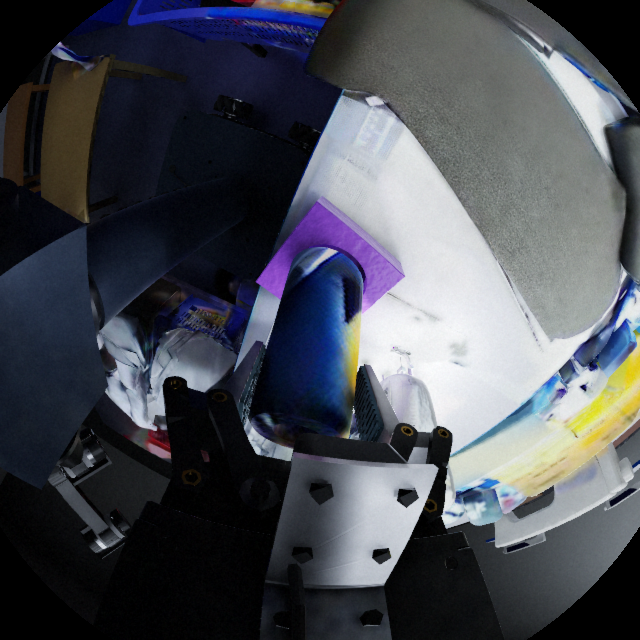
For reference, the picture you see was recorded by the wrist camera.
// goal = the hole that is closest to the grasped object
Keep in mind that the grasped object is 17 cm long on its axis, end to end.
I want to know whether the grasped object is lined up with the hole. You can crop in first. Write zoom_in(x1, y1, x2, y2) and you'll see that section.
zoom_in(240, 200, 520, 480)
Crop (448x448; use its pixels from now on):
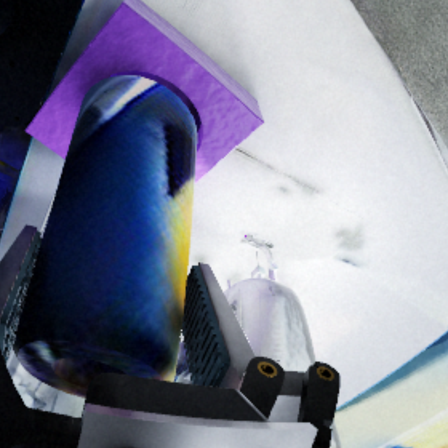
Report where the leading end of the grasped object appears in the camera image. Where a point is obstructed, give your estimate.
[140, 122]
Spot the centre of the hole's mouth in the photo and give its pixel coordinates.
[147, 122]
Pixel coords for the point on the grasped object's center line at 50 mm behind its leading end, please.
[134, 169]
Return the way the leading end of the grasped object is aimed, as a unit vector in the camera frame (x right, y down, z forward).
[0.08, -0.63, 0.77]
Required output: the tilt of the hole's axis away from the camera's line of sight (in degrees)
26°
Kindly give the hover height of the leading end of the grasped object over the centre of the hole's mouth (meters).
0.0097 m
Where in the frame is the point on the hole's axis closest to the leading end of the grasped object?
[145, 128]
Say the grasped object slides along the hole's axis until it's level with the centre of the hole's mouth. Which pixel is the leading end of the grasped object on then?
[141, 116]
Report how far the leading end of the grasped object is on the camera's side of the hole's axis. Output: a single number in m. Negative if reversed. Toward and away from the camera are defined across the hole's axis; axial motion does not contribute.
+0.0032
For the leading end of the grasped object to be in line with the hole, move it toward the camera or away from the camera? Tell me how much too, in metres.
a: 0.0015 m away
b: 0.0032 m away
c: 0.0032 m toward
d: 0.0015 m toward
b
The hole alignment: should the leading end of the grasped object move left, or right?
Right
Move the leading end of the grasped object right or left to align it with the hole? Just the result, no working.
Right
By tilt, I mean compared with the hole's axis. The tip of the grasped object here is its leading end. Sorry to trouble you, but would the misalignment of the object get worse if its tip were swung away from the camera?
No
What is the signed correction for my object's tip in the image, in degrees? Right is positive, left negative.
4°
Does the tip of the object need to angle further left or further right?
Further right
